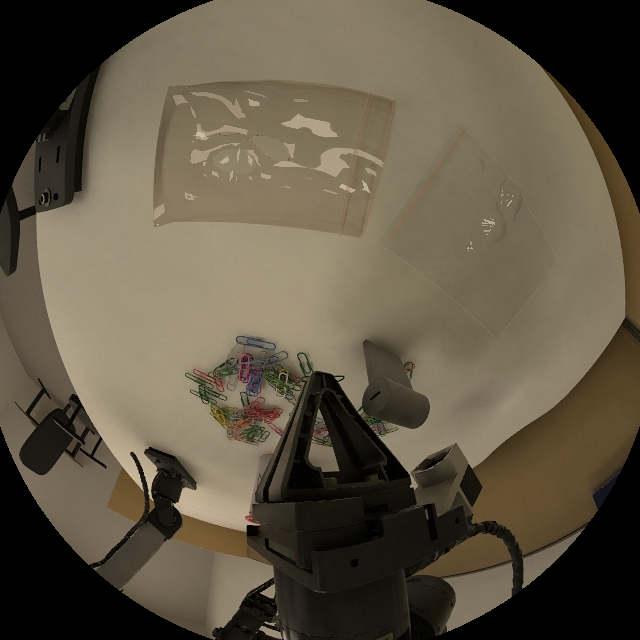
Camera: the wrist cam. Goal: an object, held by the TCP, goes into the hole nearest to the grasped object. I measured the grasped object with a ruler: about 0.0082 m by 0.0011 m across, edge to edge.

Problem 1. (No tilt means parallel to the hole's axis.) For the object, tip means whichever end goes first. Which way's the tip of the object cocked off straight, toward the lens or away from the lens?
Away

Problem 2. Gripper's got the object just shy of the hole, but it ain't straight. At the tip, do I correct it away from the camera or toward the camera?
Toward

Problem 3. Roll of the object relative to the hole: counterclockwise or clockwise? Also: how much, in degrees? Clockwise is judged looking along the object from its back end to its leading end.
Unclear from this view: probably between 27.0° clockwise and 1.0° counterclockwise. A closer look or another angle would help.

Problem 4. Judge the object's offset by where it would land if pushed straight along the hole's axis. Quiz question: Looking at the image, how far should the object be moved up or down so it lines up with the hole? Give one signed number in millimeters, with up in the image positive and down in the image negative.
-2.3 mm

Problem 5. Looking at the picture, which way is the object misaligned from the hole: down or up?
Up

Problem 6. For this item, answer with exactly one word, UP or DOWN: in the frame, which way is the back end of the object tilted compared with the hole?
DOWN

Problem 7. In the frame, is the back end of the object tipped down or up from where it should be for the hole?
down

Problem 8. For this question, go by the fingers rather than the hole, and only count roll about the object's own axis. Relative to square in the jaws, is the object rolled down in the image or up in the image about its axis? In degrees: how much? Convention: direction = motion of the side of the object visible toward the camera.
Can't tell exactly from this view: probably between 11.0° up and 17.0° down. I'd look again from closer, or from another side.

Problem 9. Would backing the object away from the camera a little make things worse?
Yes

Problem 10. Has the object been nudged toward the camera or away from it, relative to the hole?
Away from it
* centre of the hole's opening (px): [375, 395]
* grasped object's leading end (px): [343, 378]
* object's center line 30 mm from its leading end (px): [301, 379]
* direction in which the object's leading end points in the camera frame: [0.86, 0.11, 0.50]
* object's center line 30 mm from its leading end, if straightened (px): [303, 360]
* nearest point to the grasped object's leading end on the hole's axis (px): [361, 390]
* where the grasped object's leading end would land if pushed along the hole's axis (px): [355, 383]
